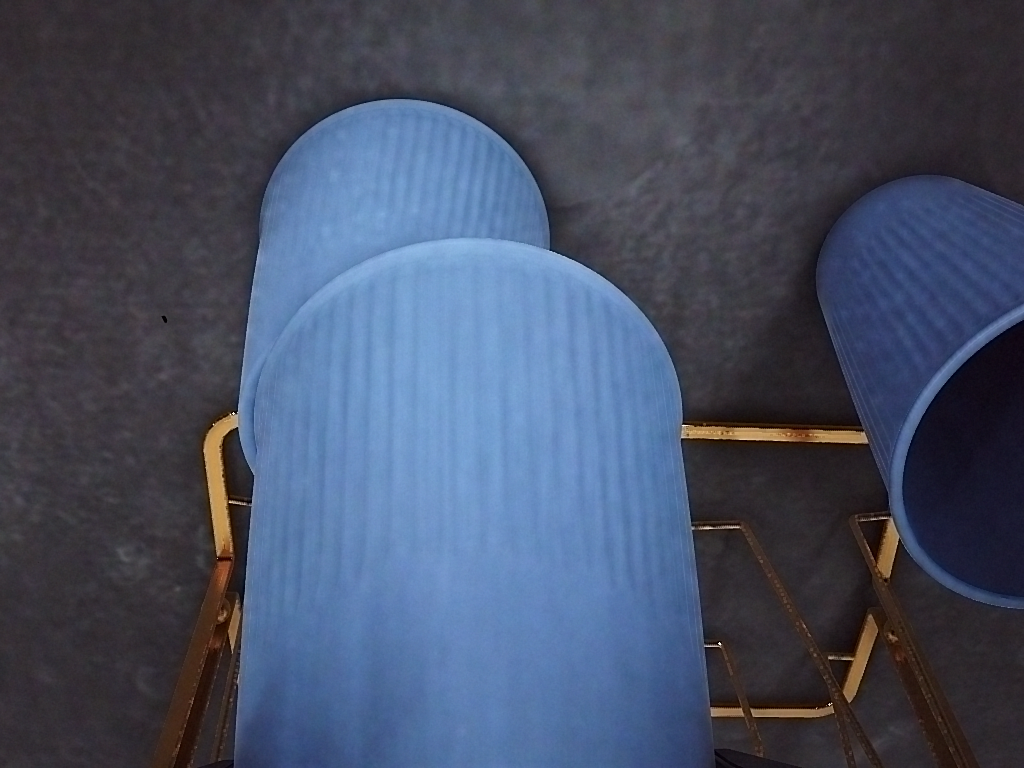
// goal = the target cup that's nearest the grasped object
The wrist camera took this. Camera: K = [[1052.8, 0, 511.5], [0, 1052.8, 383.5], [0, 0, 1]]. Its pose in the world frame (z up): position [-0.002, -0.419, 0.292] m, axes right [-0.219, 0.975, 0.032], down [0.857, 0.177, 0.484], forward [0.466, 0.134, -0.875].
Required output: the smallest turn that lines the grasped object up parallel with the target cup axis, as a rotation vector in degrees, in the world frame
[1, -1, 0]
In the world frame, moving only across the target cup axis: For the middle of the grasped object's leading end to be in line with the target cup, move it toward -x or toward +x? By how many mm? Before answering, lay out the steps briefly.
Move to the right ≈ -18.7 mm, along [-0.11, 0.99, 0.00]
Move further from the camera ≈ 5.0 mm, along [0.99, 0.11, 0.00]
x: -18.7 × -0.11 + 5.0 × 0.99 = 7.0 mm
Final answer: +x, 7.0 mm
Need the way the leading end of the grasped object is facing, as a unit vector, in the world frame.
[-0.02, -0.02, -1.00]
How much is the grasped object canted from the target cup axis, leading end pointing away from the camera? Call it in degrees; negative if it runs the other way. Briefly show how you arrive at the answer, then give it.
If it were straight, the grasped object would be seen about 32° from end-on
It's seen about 33° from end-on
Its tail end leans 33 - 32 = 1° further from the camera, so its leading end points nearer to the camera
Final answer: -1
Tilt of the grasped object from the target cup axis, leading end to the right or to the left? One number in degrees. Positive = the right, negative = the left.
-1
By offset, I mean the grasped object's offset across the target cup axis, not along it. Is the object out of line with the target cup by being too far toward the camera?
Yes
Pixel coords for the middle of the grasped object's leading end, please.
[470, 432]
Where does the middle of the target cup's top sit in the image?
[376, 434]
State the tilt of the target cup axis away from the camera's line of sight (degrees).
32 degrees
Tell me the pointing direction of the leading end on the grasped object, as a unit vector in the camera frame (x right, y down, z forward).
[-0.04, -0.50, 0.86]
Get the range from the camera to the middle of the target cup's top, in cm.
21.7 cm
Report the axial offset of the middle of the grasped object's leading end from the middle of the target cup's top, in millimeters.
4.8 mm
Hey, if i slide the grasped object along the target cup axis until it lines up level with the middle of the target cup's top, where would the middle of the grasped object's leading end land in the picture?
[470, 420]
